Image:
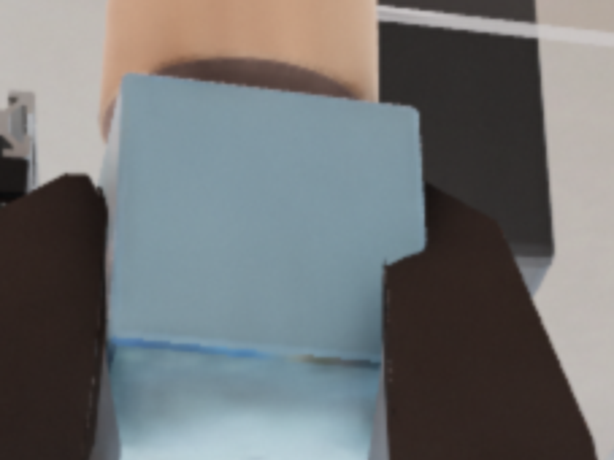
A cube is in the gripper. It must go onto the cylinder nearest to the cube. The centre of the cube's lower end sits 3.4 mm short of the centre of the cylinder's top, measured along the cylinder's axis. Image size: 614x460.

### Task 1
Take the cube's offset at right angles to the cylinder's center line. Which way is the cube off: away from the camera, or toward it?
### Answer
away
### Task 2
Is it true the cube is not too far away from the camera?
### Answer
No
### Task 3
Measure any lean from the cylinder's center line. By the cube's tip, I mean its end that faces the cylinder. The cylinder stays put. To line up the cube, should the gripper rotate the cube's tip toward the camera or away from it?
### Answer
Rotate the tip 2° toward the camera.
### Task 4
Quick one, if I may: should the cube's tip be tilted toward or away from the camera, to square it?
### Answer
Toward
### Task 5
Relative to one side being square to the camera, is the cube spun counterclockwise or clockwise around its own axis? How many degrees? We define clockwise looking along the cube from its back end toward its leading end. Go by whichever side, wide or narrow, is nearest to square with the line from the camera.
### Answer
11 degrees clockwise
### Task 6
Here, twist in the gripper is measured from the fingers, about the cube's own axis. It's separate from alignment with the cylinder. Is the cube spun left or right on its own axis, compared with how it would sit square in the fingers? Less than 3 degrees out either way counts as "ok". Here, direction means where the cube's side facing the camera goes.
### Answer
Right
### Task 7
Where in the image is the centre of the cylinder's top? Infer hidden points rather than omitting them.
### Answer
(238, 136)
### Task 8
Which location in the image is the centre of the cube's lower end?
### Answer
(243, 169)
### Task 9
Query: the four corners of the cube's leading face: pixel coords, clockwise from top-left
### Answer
(122, 66), (420, 103), (343, 254), (87, 226)
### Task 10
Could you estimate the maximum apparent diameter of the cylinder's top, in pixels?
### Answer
283
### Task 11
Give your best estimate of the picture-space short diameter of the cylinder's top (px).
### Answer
151
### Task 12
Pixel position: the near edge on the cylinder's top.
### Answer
(240, 54)
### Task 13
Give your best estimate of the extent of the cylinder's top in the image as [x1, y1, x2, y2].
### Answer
[97, 54, 380, 206]
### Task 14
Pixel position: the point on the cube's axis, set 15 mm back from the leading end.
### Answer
(241, 297)
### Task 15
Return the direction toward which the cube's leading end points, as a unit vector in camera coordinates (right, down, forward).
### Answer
[0.01, -0.87, 0.48]
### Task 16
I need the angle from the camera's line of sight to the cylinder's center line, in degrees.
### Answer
58
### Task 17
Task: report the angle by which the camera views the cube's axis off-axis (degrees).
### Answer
57
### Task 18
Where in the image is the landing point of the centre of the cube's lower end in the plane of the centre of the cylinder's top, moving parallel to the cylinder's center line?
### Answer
(243, 140)
